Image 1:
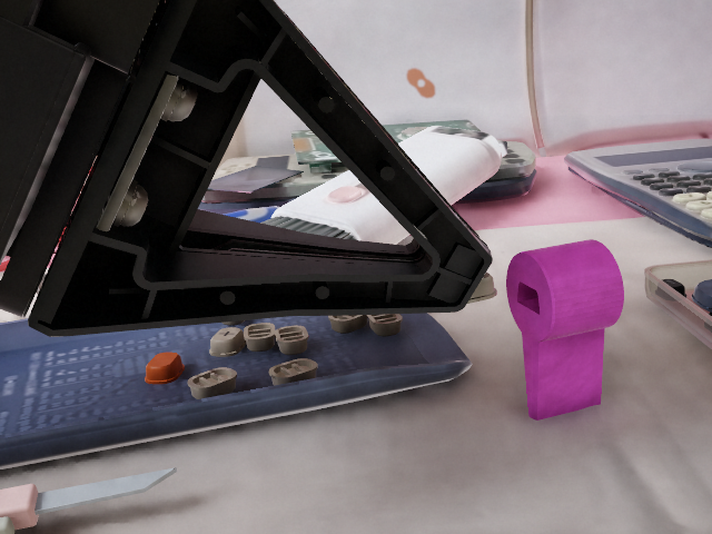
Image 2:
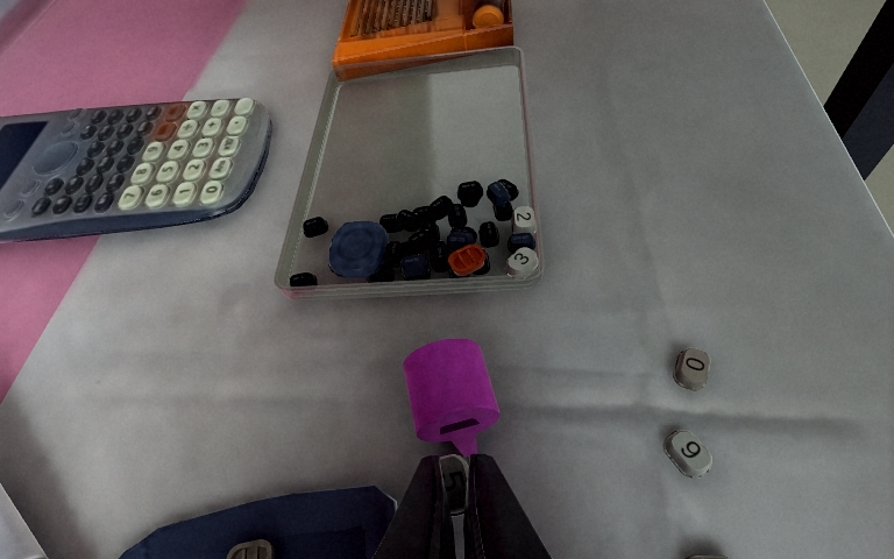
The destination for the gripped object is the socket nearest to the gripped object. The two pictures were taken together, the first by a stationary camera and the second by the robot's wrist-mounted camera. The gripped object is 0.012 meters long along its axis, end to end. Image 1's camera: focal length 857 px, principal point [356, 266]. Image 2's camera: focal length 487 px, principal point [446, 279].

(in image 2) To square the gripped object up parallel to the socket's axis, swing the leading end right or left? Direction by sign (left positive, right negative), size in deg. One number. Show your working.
Leading end at [446, 454]
10 mm back along its center line: [457, 505]
If it were straight, that would be at [457, 505]
The difference has a component of 0.0 px left
At about 5.12 px/mm, that's 0.0 / 5.12 = 0.0 mm
Its rear end leans asin(0.0 / 10) = 0° that way
=> 0
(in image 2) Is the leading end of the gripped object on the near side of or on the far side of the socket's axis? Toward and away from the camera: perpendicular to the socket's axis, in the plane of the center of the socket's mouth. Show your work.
Image 2: leading end at [446, 454], socket at [458, 425]
Image 1: leading end at [492, 280], socket at [528, 297]
Let g be the gap along the axis, d the offset away from image 2's camera, and s the offset to the right in image 2
s ≈ -3.9 mm
In image 2 it looks 4.8 mm out along the axis: 0.95 g + 0.31 d + 0.01 s = 4.8
In image 1 it looks -4.9 mm across the axis (down is positive): 0.9 d + 0.44 s = -4.9
Solving: g = 6.2 mm, d = -3.5 mm
=> Near side
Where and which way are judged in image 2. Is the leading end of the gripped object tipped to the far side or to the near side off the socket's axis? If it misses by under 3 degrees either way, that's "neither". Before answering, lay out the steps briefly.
Leading end at [446, 454]
10 mm back along its center line: [457, 505]
If it were straight, that would be at [457, 505]
The difference has a component of 0.3 px to the far side
At about 0.99 px/mm, that's 0.3 / 0.99 = 0.3 mm
Its rear end leans asin(0.3 / 10) = 2° that way, so its leading end points to the near side
=> neither
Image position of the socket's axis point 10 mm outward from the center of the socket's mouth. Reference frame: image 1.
[485, 305]
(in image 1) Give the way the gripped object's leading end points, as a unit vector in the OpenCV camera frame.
[0.94, -0.19, 0.28]
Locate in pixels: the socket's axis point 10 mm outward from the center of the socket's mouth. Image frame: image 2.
[469, 471]
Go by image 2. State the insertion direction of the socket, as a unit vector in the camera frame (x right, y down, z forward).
[-0.22, -0.79, 0.57]
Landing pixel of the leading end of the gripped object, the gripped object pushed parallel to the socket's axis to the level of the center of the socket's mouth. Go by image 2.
[439, 425]
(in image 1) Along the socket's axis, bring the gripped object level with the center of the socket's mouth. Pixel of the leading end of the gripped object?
[519, 275]
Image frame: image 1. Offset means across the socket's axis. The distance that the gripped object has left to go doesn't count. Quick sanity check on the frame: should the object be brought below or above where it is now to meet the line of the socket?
Below
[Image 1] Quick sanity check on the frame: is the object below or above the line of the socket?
Above
